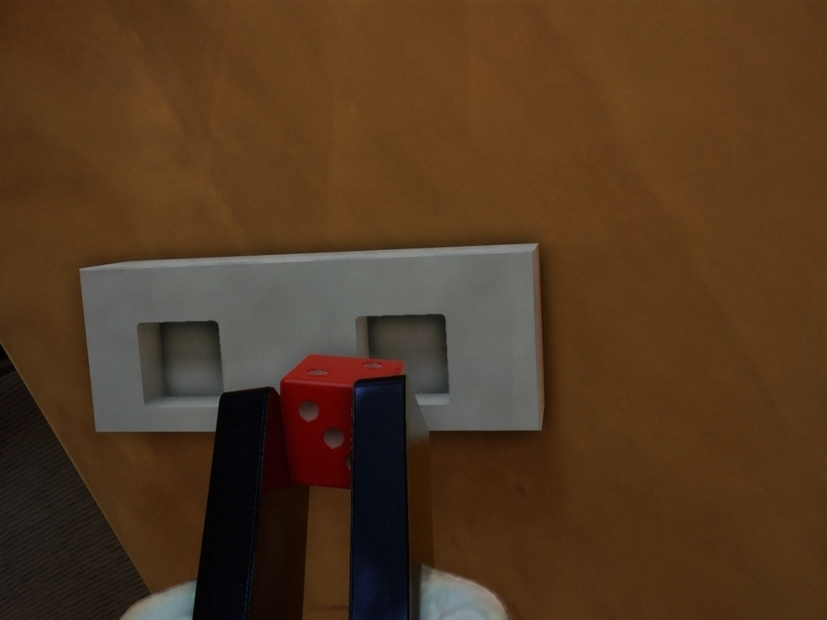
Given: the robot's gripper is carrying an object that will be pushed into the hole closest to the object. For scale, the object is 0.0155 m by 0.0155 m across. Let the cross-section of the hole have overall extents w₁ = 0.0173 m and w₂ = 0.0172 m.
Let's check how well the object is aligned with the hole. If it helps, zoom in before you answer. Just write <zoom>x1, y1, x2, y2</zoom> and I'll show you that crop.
<zoom>260, 260, 490, 490</zoom>
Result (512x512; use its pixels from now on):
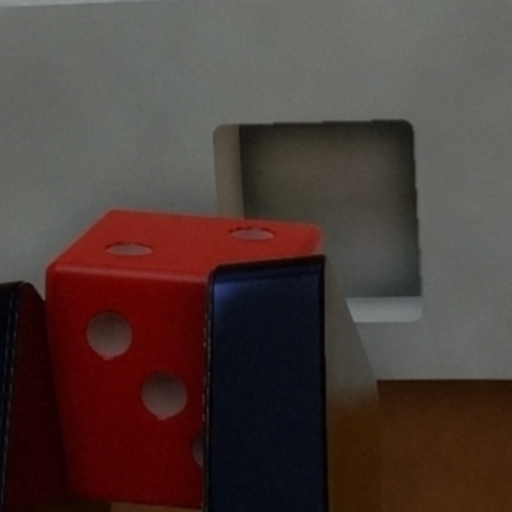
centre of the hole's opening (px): [317, 222]
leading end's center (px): [210, 321]
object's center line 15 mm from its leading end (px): [163, 390]
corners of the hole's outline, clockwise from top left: [211, 124], [412, 118], [422, 321], [224, 323]
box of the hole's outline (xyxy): [211, 118, 422, 323]
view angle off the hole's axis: 15.6°
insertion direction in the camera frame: [0.18, -0.13, 0.98]
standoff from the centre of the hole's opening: 29.1 mm
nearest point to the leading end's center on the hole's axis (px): [236, 301]
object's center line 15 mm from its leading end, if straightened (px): [151, 379]
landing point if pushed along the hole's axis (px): [295, 239]
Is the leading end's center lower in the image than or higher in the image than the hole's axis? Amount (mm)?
lower, 1.5 mm
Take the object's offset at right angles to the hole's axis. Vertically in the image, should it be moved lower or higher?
Higher
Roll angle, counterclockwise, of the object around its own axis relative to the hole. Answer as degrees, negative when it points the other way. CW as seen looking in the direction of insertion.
-6.2
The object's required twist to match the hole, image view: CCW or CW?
CCW
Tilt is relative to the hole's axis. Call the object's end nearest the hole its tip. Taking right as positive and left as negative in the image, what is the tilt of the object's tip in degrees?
-2.8°
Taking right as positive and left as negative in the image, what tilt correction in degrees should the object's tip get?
2.8°
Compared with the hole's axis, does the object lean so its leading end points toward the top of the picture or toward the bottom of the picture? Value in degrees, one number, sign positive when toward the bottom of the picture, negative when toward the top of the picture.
-2.5
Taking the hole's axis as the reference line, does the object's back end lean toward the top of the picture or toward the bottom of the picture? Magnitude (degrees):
down, 2.5°
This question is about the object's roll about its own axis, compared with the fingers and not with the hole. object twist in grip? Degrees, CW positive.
+9.6°
